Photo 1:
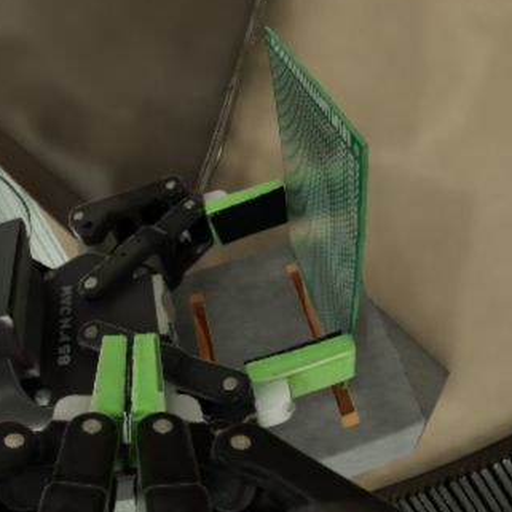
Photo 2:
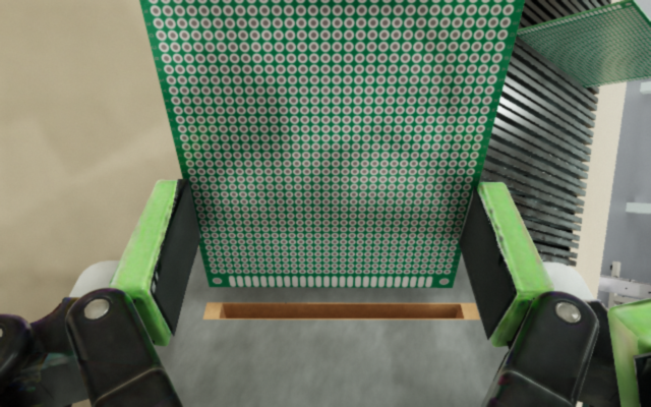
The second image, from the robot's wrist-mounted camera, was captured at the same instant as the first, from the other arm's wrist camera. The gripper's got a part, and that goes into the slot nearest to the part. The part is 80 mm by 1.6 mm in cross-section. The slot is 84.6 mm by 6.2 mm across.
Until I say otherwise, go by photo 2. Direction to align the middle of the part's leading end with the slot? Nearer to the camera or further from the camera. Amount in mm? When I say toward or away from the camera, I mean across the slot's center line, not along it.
nearer, 0.2 mm
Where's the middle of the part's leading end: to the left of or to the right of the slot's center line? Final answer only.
left
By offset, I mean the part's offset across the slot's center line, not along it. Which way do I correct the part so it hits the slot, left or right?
right
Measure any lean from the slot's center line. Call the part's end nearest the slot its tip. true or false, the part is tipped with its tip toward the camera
true
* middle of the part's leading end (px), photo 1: (317, 313)
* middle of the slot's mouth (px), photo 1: (320, 336)
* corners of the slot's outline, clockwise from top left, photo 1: (289, 273), (300, 269), (355, 411), (341, 416)
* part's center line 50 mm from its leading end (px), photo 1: (316, 237)
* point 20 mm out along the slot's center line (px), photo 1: (318, 313)
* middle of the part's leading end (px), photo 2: (330, 285)
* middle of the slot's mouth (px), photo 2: (341, 311)
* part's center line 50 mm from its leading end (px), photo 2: (331, 157)
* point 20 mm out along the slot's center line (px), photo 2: (342, 274)
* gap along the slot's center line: 13.8 mm
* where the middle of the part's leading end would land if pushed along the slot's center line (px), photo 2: (330, 310)
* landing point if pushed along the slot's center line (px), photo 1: (318, 329)
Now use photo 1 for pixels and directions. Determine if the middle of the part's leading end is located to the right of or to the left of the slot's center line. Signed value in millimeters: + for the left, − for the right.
0.6
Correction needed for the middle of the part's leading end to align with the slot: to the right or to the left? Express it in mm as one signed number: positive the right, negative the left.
0.6
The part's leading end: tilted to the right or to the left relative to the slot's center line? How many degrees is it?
left, 4°
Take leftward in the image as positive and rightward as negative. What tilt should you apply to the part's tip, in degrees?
-4°
